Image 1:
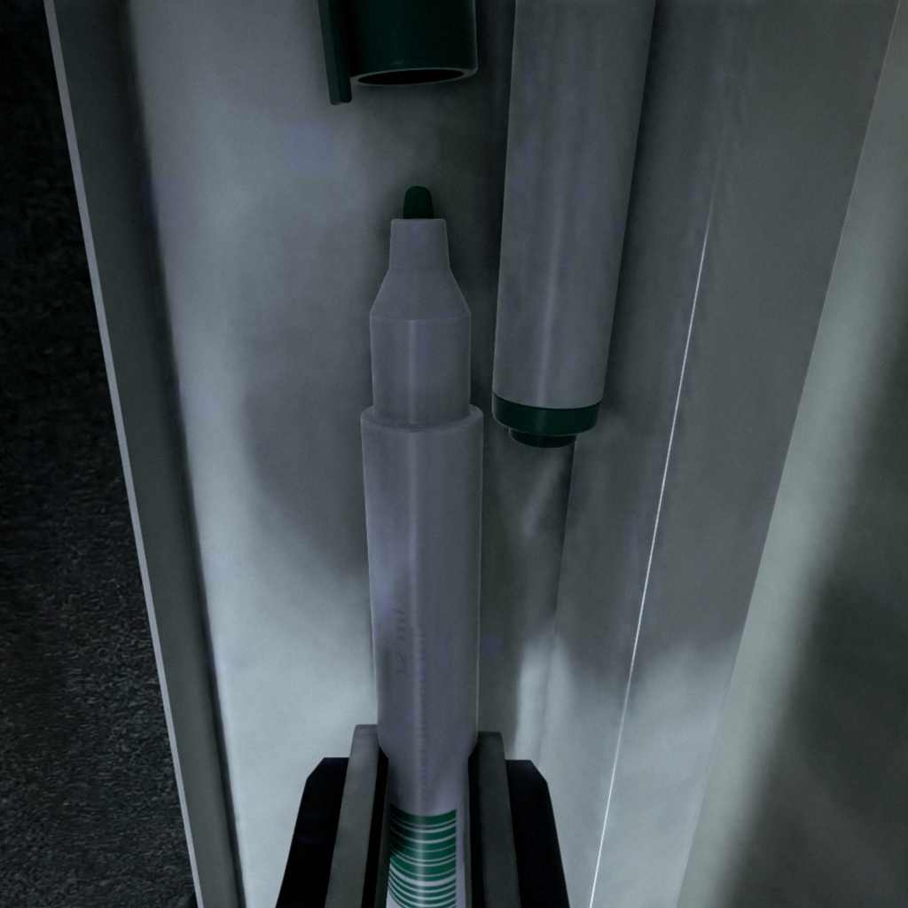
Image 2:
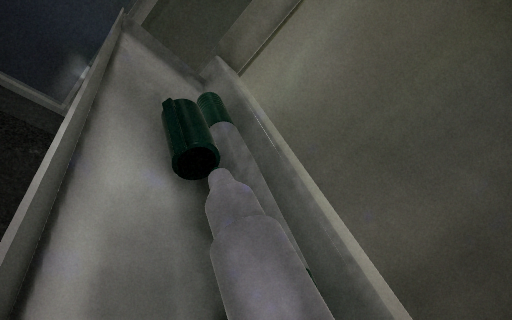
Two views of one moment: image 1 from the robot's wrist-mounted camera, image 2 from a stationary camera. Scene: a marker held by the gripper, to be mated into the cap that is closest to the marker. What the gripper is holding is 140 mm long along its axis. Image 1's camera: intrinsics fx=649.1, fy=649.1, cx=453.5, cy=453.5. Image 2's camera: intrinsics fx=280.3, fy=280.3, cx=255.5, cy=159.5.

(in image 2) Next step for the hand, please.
Tilt the marker's back end 6 deg away from the viewer, pivoting on its leading end. Shift the marker 5.0 mm to the left and 5.9 mm away from the viewer. Then guide it straight in.
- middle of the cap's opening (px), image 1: [411, 77]
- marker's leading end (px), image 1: [417, 186]
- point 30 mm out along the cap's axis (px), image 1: [428, 307]
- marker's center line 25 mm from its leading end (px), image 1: [421, 378]
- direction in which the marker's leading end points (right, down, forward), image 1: [0.00, -0.95, -0.32]
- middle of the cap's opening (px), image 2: [197, 162]
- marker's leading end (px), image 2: [216, 169]
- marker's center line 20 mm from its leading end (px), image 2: [234, 213]
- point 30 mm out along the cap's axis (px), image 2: [219, 228]
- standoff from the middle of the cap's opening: 13.0 mm
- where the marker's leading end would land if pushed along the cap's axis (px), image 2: [206, 145]
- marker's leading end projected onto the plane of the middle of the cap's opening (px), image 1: [408, 69]
